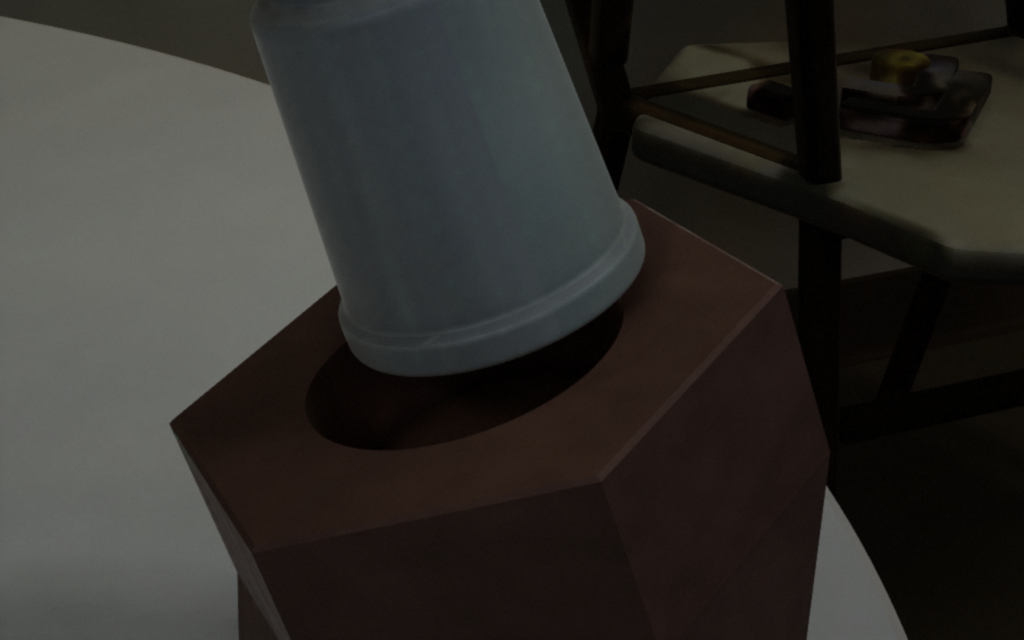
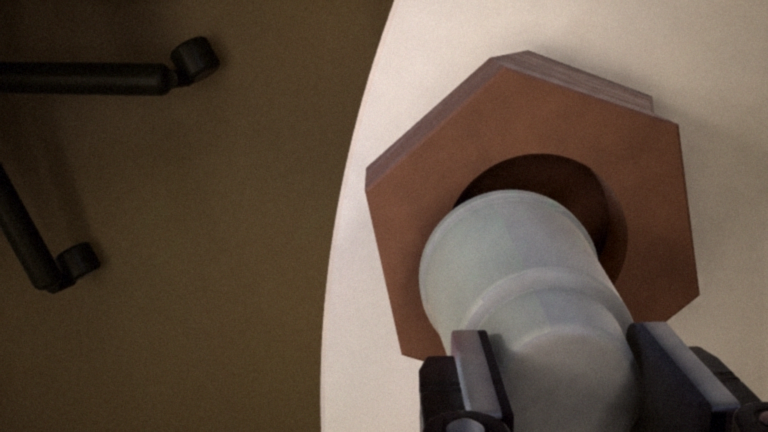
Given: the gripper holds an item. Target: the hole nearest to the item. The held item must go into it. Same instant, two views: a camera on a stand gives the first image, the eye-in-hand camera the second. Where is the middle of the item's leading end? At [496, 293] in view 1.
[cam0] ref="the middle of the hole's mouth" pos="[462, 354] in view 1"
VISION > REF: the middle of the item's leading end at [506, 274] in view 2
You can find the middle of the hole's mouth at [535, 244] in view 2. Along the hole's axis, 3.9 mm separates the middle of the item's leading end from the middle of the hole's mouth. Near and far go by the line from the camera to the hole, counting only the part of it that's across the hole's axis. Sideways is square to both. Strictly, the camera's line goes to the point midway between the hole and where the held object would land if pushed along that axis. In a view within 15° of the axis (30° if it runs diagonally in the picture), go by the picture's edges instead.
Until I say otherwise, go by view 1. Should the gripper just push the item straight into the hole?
Not yet. Shift the item 7.7 mm to the left and 7.4 mm toward the viewer. Then guide it straight in.
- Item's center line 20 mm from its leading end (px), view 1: [453, 174]
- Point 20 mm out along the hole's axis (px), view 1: [418, 234]
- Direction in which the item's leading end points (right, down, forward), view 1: [0.31, 0.85, 0.43]
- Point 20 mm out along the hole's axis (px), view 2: [550, 268]
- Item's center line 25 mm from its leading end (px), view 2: [523, 309]
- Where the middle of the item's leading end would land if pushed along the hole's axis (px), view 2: [504, 270]
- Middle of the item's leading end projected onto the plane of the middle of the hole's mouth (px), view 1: [504, 315]
